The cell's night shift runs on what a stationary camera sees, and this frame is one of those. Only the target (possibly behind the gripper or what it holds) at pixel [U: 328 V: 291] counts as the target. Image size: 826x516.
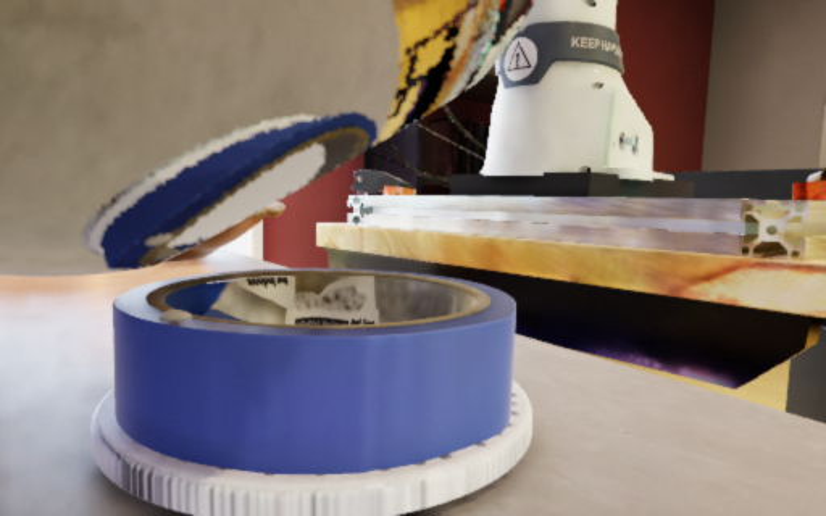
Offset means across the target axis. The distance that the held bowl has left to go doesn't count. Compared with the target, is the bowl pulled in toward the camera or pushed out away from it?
Pulled in

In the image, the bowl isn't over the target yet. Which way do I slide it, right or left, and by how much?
Right, 2.6 mm

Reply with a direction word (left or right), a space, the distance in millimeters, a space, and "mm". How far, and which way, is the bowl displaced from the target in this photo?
left 2.6 mm

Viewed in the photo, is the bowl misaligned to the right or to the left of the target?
Left

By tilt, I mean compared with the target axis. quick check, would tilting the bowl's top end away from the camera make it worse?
no

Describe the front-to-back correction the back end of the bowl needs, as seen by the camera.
Leaning away from the camera

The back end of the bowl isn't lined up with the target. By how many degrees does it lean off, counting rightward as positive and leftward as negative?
-32°

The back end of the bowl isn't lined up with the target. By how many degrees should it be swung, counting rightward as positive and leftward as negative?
+32°

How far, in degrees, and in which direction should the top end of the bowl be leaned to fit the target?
32° to the right
